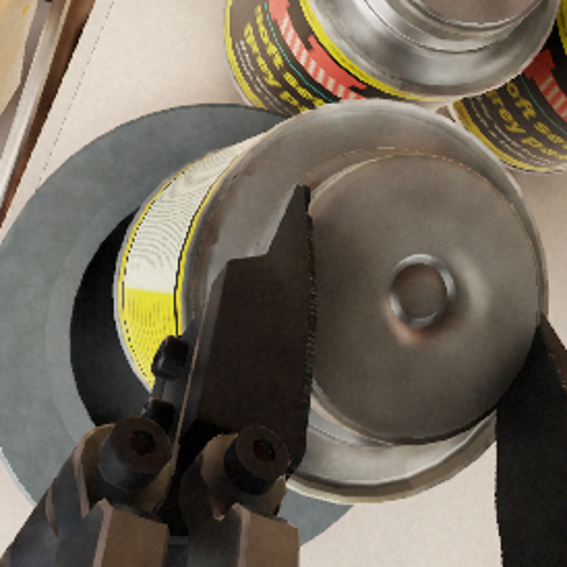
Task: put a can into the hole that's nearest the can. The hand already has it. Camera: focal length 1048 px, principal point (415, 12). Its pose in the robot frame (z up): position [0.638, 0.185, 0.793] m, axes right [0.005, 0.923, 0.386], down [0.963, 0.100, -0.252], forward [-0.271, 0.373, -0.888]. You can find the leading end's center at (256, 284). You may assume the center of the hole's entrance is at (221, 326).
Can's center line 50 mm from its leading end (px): (323, 288)
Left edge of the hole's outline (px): (69, 326)
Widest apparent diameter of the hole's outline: 308 px
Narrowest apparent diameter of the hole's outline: 284 px
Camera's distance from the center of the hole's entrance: 26.3 cm
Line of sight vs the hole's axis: 12.6°
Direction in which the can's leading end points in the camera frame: [-0.40, 0.21, 0.89]
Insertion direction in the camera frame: [-0.39, 0.25, 0.89]
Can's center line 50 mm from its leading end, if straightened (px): (320, 278)
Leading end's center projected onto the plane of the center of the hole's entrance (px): (253, 284)

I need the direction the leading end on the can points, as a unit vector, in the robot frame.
[-0.04, -0.01, -1.00]

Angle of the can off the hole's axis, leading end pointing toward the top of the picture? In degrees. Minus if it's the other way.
+2.2

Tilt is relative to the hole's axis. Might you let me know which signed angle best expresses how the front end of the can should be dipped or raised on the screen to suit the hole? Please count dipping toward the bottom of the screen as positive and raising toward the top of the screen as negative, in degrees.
+2.2°

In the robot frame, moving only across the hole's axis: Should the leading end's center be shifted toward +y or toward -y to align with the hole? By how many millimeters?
-y, 7.4 mm

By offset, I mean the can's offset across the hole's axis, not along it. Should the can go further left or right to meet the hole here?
left

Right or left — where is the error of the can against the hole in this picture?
Right

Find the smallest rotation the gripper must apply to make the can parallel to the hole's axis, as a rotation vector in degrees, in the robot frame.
[1, -2, 0]

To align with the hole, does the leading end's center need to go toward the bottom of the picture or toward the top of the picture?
Down

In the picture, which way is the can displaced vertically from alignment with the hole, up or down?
Up
